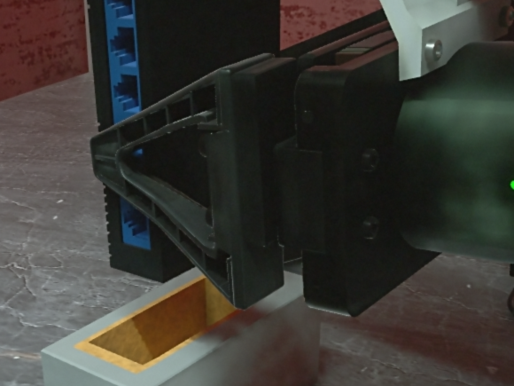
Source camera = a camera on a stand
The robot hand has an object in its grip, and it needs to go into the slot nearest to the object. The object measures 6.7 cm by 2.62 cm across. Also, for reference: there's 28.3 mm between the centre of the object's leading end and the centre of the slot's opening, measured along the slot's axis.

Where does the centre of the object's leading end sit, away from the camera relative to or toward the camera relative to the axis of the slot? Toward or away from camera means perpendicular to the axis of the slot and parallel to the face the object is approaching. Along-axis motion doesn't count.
Away
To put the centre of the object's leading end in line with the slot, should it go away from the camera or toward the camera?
Toward
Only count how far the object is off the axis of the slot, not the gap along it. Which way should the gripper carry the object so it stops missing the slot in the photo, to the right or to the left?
It should carry it to the left.
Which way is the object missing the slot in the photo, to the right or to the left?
It's missing it to the right.
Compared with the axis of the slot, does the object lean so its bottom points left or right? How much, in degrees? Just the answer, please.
1° right
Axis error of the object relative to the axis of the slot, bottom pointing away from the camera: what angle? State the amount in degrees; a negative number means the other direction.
-1
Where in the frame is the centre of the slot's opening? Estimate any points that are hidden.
[176, 317]
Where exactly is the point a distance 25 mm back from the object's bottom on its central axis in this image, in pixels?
[194, 178]
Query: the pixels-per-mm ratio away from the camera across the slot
1.2
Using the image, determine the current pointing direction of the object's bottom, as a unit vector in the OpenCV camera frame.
[0.11, 0.88, 0.45]
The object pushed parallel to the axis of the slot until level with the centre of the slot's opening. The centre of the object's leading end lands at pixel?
[198, 311]
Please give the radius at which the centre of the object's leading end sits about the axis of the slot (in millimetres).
9.2
